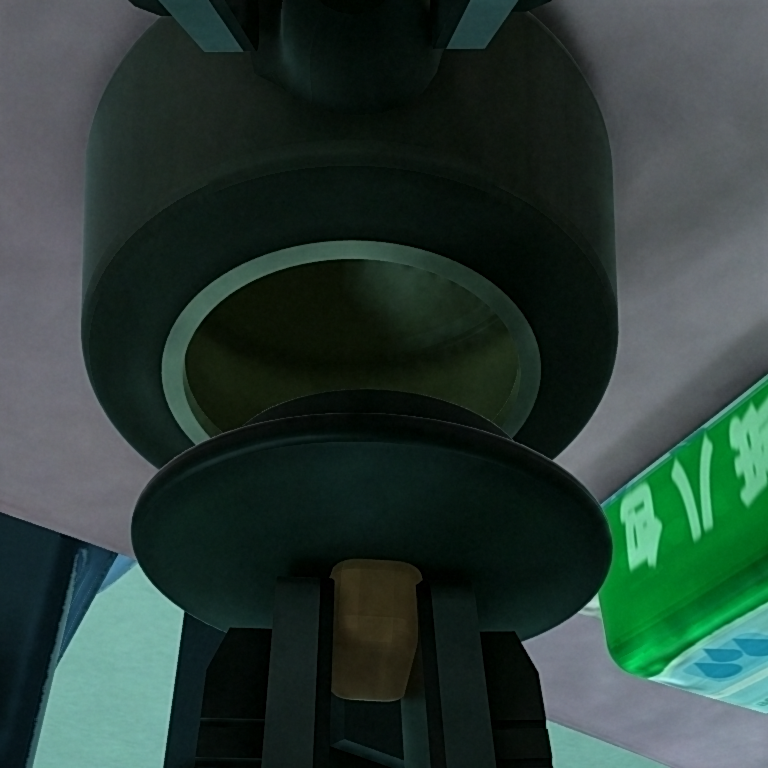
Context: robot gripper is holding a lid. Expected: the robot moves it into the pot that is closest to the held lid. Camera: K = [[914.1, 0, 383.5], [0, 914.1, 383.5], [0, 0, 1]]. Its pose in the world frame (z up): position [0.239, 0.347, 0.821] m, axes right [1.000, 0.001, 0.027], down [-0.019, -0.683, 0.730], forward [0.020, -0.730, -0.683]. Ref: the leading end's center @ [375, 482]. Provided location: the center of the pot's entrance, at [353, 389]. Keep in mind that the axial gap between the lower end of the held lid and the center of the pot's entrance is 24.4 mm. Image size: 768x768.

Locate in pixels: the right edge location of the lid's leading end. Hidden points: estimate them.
[529, 488]

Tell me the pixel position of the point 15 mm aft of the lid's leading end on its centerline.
[369, 583]

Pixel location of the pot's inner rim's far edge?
[355, 490]

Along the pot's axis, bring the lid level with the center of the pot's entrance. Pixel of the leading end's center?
[371, 356]

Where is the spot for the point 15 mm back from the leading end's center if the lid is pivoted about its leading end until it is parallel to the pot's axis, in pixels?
[377, 578]

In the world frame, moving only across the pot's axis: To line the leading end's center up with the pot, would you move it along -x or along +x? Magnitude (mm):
3 mm -x

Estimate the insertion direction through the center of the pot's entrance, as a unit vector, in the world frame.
[0.00, 0.00, -1.00]

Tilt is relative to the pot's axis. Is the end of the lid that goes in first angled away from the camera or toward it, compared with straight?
toward

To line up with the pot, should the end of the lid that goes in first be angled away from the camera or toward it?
away

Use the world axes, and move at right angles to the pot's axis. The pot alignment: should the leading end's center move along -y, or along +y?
-y

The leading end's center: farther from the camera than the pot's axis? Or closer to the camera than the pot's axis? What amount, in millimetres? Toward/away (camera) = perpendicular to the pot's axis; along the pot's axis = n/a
8 mm closer

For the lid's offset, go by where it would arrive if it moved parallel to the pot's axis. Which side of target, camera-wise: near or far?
Near.

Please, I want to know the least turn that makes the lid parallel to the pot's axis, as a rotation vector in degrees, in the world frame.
[-4, 4, 0]

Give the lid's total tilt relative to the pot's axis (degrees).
6
